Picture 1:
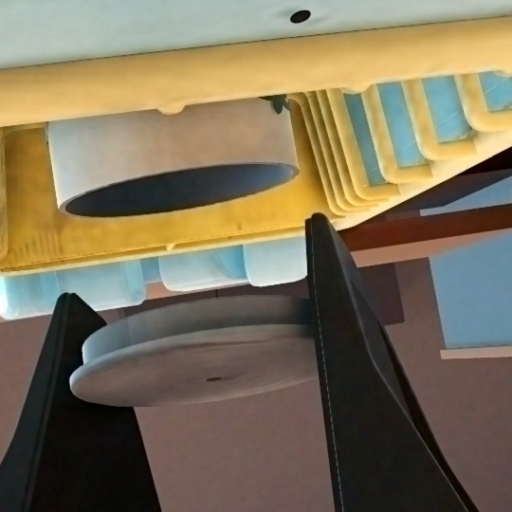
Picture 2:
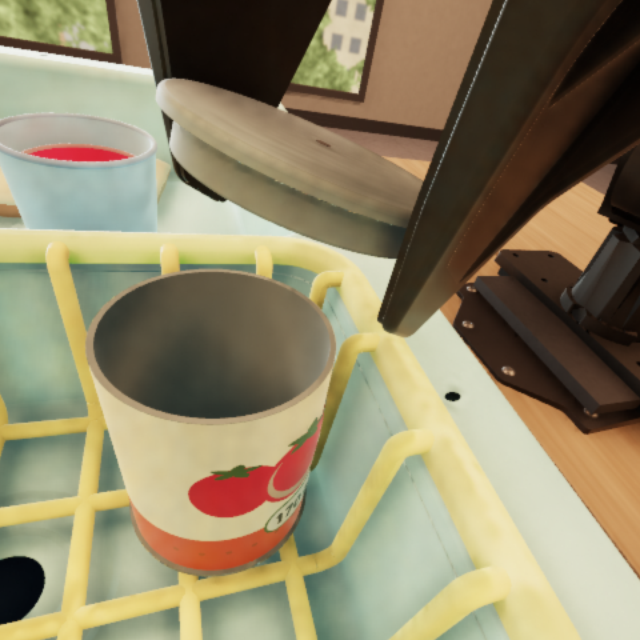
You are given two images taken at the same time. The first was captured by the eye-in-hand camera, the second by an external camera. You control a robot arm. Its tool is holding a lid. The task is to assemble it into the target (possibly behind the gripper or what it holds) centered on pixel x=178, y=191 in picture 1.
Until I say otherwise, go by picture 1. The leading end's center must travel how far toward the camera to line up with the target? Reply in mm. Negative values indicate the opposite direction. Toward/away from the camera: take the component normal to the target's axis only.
-14

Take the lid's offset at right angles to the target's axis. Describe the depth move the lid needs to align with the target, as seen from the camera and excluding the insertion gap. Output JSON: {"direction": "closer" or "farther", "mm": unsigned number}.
{"direction": "farther", "mm": 14}

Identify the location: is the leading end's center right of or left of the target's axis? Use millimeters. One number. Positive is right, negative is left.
1

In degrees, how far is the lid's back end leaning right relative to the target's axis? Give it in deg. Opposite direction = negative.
-1

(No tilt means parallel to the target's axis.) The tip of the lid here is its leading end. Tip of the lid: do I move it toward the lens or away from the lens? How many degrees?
Toward the lens, 13°

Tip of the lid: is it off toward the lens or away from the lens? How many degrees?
Away from the lens, 13°
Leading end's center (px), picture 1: (207, 334)
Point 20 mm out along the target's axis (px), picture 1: (196, 299)
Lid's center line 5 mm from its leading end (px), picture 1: (211, 363)
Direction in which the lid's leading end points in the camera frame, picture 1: [-0.13, -0.94, 0.33]
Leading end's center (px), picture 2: (307, 193)
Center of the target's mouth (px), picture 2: (219, 332)
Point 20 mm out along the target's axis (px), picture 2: (220, 233)
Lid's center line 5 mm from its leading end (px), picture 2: (318, 161)
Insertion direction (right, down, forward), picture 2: [-0.18, 0.73, 0.66]
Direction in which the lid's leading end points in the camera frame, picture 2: [-0.38, 0.76, 0.53]
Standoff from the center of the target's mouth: 27 mm
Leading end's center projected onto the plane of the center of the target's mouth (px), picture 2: (288, 326)
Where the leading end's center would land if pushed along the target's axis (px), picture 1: (181, 176)
